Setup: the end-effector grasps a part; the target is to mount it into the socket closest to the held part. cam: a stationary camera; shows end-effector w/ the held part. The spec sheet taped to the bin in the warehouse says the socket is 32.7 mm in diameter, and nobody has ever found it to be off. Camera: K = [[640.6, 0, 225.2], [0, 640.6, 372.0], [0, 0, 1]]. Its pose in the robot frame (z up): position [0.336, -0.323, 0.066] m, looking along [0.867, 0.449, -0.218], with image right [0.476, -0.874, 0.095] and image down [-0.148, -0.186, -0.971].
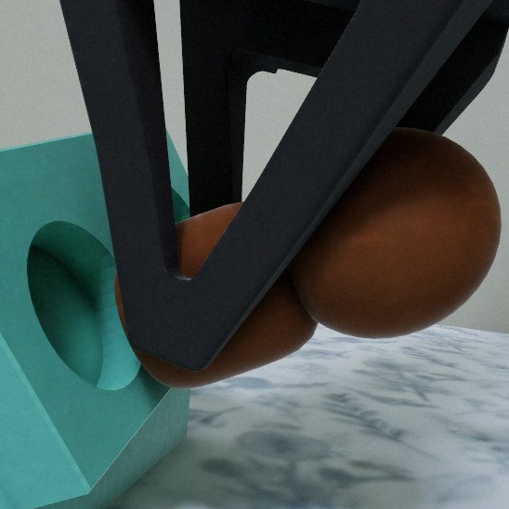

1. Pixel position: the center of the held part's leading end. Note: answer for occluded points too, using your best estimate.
x=154, y=319
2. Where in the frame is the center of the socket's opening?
x=91, y=305
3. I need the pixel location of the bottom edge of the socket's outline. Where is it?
x=126, y=386
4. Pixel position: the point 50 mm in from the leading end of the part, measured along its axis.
x=397, y=232
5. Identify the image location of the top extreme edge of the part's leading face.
x=126, y=247
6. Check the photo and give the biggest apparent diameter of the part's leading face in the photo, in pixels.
150 px
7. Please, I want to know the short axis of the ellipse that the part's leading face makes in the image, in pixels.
65 px
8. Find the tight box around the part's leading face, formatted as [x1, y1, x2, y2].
[110, 247, 190, 390]
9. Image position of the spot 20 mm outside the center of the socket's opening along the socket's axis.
x=182, y=267
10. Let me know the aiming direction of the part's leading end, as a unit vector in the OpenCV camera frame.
[-0.89, 0.27, 0.36]
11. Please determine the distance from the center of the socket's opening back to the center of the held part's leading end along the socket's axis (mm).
3.8 mm
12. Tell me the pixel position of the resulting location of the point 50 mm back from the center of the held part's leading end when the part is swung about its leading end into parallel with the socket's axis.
x=394, y=227
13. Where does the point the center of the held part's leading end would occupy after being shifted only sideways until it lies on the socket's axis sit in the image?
x=108, y=298
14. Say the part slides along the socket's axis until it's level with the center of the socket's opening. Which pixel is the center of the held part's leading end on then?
x=139, y=324
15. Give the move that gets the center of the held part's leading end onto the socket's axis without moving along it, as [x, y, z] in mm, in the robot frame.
[-14.3, 0.7, 4.8]
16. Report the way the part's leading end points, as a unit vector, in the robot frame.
[-0.15, 0.89, -0.43]
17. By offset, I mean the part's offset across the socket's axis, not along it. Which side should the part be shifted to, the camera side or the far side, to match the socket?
The camera side, 13.5 mm.
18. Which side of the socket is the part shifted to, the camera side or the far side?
The far side, 13.5 mm.
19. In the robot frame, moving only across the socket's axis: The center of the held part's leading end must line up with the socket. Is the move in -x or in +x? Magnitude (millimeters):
-x, 14.3 mm
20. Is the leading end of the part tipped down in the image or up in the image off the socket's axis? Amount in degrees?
Up, 1 deg
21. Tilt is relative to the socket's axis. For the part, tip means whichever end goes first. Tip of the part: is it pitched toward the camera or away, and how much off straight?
Toward, 2°
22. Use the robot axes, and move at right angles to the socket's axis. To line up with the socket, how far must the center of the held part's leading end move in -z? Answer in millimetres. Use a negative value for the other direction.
-4.8
